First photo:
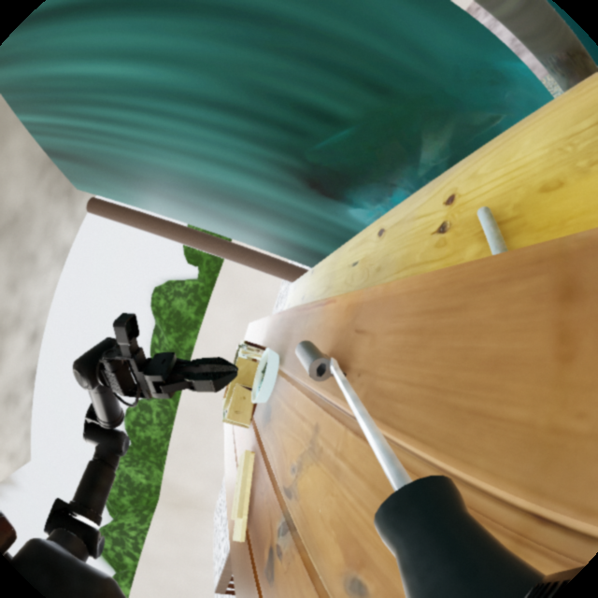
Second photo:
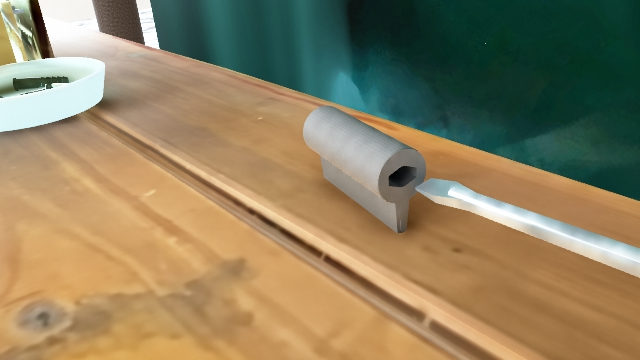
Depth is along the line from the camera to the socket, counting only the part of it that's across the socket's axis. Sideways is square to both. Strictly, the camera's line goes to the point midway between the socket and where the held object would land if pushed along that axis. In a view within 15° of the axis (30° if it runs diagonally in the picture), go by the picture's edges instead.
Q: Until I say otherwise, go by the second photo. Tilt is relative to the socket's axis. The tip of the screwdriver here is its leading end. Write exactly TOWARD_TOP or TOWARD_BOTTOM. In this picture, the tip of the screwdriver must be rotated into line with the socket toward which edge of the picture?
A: TOWARD_TOP
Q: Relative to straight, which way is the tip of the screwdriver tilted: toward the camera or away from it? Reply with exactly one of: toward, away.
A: away
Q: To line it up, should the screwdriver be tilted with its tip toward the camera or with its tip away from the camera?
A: Tilt it 6° with its tip toward the camera.
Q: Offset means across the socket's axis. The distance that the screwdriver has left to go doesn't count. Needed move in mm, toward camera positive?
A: 9.7 mm
